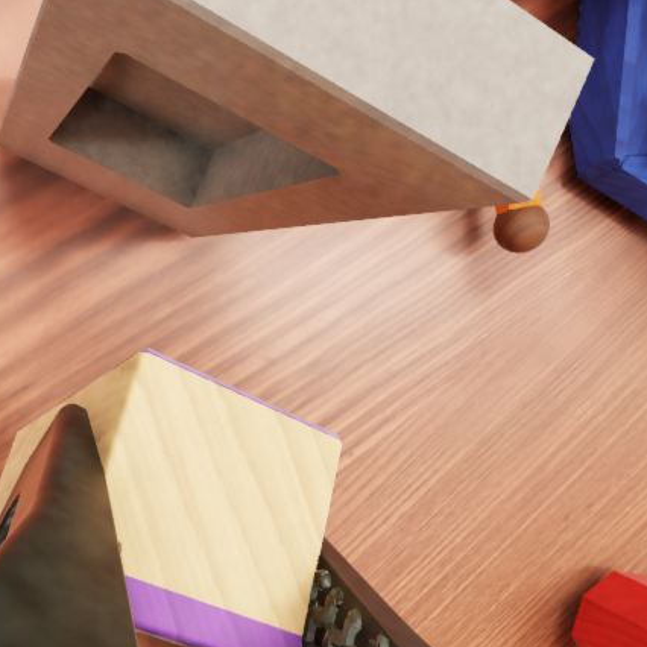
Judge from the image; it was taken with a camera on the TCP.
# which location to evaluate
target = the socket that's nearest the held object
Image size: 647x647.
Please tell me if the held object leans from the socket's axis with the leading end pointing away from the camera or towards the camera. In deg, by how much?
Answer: 23 degrees away
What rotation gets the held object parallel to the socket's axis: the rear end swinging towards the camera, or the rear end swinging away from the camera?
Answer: Away
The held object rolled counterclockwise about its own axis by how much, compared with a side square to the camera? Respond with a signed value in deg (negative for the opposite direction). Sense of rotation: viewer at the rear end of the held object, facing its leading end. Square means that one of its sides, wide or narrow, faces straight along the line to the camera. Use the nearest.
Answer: -20
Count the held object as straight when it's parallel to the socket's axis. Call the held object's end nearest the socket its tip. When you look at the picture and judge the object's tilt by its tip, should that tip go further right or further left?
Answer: The tip should go further right.
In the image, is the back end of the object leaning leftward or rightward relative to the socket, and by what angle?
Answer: Rightward, 4°
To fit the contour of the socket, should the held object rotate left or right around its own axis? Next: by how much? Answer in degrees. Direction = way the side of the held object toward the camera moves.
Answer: 0 degrees
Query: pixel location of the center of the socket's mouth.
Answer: (163, 152)
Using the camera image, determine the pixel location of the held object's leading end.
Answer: (151, 431)
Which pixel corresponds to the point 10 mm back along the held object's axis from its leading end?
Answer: (134, 487)
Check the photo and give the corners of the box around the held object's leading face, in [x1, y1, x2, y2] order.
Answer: [17, 342, 348, 481]
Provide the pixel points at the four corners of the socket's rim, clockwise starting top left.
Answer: (117, 49), (344, 173), (189, 208), (47, 139)
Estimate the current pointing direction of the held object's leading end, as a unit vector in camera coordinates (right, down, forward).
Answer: [0.28, -0.90, 0.34]
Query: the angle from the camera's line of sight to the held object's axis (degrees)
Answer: 73
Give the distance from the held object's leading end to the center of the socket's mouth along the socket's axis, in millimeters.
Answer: 43
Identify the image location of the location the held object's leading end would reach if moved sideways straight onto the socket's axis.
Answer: (65, 395)
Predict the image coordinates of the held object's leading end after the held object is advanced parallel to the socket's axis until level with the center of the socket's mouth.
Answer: (251, 188)
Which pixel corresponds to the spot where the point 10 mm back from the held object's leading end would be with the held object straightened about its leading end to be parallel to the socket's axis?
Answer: (128, 485)
